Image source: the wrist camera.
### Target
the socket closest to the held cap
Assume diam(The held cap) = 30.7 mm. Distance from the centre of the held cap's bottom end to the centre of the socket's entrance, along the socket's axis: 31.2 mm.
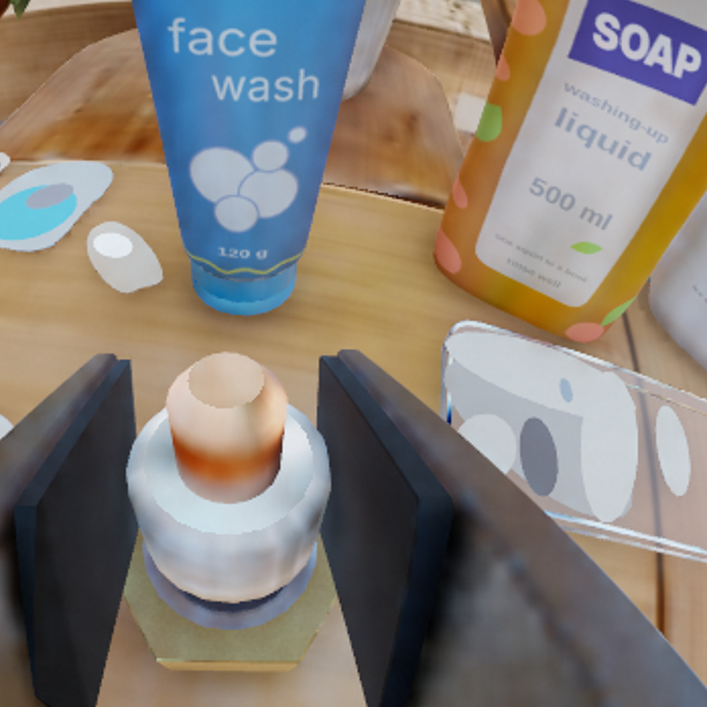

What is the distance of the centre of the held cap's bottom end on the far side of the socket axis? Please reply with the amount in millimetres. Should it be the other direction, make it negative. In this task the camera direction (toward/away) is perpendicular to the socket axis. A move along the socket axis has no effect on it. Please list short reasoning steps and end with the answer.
Leading end at [230, 519], socket at [229, 542]
Gap along the axis ≈ 31.2 mm
Pushed straight in, it lands at [231, 564]
Its miss has a component of 21.7 px nearer to the camera
Scale that way ≈ 4.16 px/mm
Offset = 21.7 / 4.16 = 5.2 mm
Answer: -5.2

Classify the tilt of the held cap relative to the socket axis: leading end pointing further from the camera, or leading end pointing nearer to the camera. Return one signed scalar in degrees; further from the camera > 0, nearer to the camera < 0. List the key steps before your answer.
Leading end at [230, 519]
30 mm back along its center line: [227, 410]
If it were straight, that would be at [228, 440]
The difference has a component of 30.8 px further from the camera
At about 6.81 px/mm, that's 30.8 / 6.81 = 4.5 mm
Its upper end leans asin(4.5 / 30) = 9° that way, so its leading end points nearer to the camera
Answer: -9
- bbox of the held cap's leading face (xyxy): [144, 447, 317, 602]
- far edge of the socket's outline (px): [227, 477]
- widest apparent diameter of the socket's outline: 140 px
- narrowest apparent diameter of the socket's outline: 133 px
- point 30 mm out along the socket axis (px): [228, 494]
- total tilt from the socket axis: 9°
